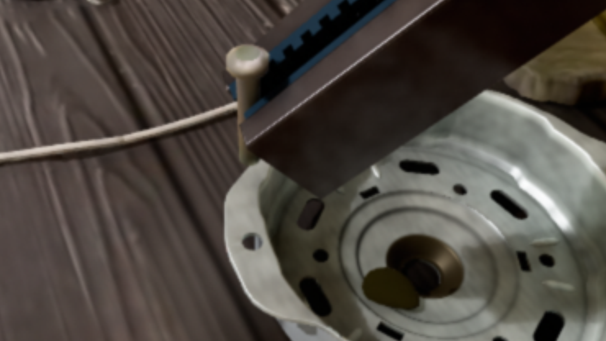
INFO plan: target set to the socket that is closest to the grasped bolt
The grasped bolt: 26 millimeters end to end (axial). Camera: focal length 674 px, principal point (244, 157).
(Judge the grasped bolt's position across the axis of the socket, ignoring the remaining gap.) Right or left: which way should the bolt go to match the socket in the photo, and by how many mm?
Right, 1.5 mm

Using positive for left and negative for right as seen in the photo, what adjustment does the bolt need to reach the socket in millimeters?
-1.5 mm

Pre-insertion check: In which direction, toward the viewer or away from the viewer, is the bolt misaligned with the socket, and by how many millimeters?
Away from the viewer, 2.8 mm

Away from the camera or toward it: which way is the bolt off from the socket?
away

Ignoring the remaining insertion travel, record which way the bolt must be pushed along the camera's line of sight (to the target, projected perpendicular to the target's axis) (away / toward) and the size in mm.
Toward, 2.8 mm

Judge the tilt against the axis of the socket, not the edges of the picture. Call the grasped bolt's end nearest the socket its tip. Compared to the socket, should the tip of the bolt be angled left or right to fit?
Left.

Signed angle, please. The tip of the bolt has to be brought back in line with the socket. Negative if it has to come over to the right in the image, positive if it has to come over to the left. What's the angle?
3.2°

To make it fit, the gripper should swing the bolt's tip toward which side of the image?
Left
